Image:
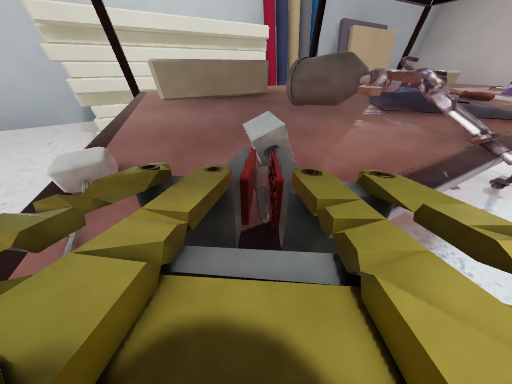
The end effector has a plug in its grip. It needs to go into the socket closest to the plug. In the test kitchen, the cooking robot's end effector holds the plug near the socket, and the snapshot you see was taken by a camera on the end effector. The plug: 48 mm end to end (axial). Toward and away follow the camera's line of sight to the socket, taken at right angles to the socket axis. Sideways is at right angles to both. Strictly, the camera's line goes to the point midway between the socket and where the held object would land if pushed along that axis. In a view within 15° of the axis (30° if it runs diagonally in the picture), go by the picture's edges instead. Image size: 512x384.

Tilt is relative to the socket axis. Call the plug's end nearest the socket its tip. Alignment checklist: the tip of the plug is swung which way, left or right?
right

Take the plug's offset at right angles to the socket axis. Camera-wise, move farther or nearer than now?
Nearer

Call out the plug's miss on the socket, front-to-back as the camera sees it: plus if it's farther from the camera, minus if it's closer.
+3 mm

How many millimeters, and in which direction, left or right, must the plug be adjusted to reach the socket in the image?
11 mm, right

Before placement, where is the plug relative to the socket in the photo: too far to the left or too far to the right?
It's too far to the left.

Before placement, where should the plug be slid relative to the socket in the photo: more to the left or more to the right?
It should be slid more to the right.
